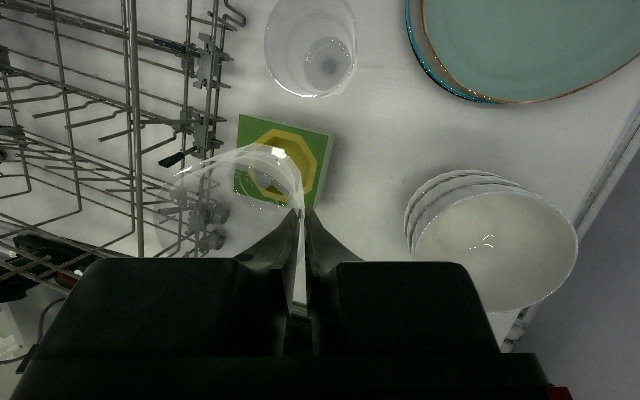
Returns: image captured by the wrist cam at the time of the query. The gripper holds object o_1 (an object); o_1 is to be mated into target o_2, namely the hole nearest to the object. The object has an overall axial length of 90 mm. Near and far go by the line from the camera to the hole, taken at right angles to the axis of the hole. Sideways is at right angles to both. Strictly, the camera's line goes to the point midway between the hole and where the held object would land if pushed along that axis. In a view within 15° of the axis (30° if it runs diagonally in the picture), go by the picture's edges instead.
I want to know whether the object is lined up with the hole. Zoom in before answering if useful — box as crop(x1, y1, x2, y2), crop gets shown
crop(110, 30, 390, 310)
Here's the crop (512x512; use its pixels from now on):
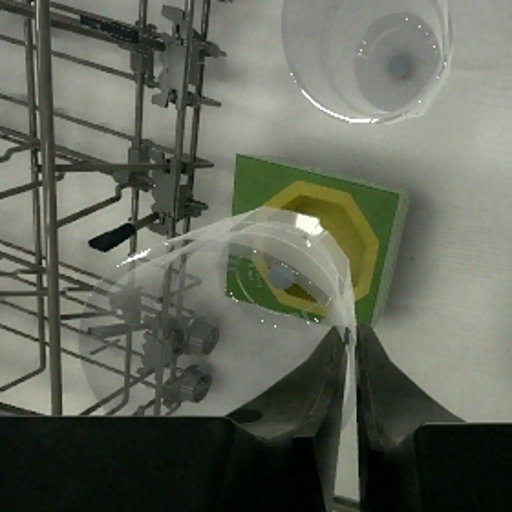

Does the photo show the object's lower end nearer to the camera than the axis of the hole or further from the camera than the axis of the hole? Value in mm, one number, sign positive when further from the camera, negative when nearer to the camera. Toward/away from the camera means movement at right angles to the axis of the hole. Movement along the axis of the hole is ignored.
-13.6

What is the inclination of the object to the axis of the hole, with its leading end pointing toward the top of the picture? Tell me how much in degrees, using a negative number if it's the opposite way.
11

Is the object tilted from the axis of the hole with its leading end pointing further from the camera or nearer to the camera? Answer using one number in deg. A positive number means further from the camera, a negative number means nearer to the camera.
9
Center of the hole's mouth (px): (312, 251)
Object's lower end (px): (283, 272)
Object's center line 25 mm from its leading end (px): (272, 291)
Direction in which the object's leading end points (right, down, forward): [-0.01, -0.43, 0.90]
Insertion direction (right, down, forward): [0.22, -0.32, 0.92]
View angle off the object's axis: 24 degrees

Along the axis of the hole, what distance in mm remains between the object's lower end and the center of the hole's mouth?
Can't tell exactly from this far: probably 55 to 85 mm. A closer look would help.
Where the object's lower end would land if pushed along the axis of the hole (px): (331, 246)
